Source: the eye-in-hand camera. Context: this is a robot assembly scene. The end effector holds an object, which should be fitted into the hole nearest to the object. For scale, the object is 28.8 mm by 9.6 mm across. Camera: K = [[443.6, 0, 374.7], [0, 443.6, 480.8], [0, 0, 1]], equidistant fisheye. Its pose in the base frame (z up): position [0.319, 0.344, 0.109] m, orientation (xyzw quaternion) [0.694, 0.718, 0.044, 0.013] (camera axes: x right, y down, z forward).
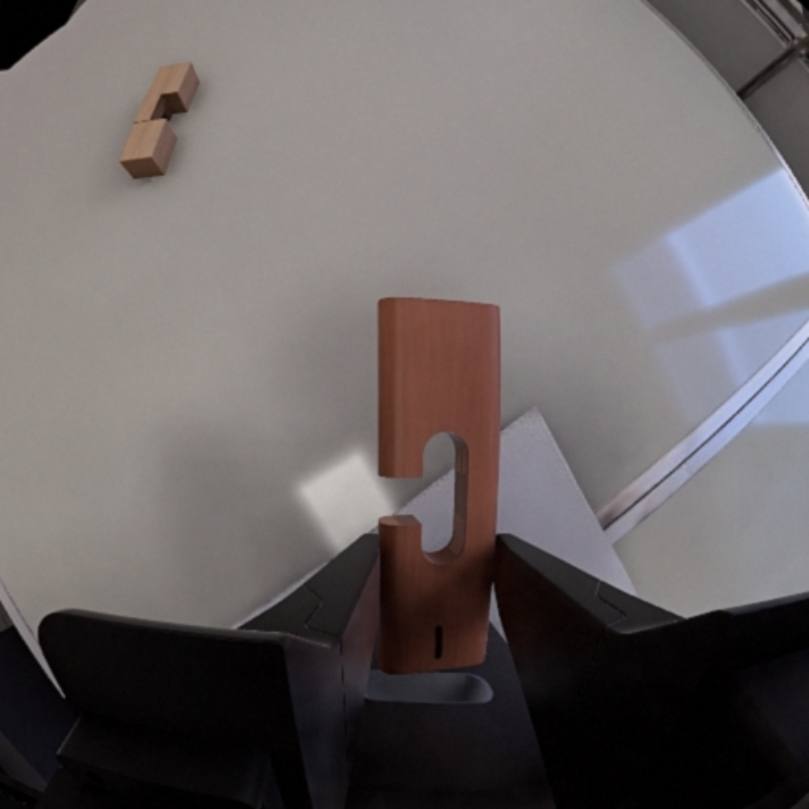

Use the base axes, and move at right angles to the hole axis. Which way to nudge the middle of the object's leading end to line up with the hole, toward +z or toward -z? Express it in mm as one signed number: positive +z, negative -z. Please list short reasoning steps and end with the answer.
Move to the right ≈ -0.7 mm, along [0.07, 0.97, 0.23]
Move further from the camera ≈ 0.5 mm, along [0.02, 0.23, -0.97]
z: -0.7 × 0.23 + 0.5 × -0.97 = -0.6 mm
So: -0.6
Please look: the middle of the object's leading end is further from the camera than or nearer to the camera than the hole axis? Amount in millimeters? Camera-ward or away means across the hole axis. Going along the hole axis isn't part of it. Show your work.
Leading end at (432, 660), hole at (425, 686)
Gap along the axis ≈ 8.6 mm
Pushed straight in, it lands at (427, 687)
Its miss has a component of 0.9 px nearer to the camera
Scale that way ≈ 1.79 px/mm
Offset = 0.9 / 1.79 = 0.5 mm
So: 0.5 mm nearer
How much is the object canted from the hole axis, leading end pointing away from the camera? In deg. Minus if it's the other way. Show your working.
If it were straight, the object would be seen about 63° from end-on
It's seen about 58° from end-on
Its rear end leans 63 - 58 = 5° nearer to the camera, so its leading end points further from the camera
So: 5
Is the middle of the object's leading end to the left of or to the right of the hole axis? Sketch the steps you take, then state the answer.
Leading end at (432, 660), hole at (425, 686)
Gap along the axis ≈ 8.6 mm
Pushed straight in, it lands at (427, 687)
Its miss has a component of 2.7 px to the right
Scale that way ≈ 3.67 px/mm
Offset = 2.7 / 3.67 = 0.7 mm
So: right
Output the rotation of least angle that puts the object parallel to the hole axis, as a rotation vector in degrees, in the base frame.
[0, -5, -6]
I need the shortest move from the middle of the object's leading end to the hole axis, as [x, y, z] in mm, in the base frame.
[0.0, -0.6, -0.7]
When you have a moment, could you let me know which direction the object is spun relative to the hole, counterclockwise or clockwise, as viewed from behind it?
Counterclockwise
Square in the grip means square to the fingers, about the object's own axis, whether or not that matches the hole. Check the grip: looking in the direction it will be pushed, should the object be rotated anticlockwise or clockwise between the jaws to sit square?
It should be rotated clockwise between the jaws.
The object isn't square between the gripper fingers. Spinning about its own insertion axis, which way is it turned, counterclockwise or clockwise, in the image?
counterclockwise
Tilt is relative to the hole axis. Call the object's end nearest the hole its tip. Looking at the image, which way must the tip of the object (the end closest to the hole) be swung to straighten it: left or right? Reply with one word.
left
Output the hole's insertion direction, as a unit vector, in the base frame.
[1.00, -0.07, 0.00]
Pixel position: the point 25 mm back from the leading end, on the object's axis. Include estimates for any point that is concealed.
(436, 574)
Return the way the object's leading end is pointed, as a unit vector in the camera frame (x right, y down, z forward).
[0.00, 0.99, 0.16]
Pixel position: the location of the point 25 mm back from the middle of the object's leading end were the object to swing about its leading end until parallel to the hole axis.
(446, 572)
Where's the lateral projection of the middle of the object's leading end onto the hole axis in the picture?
(429, 659)
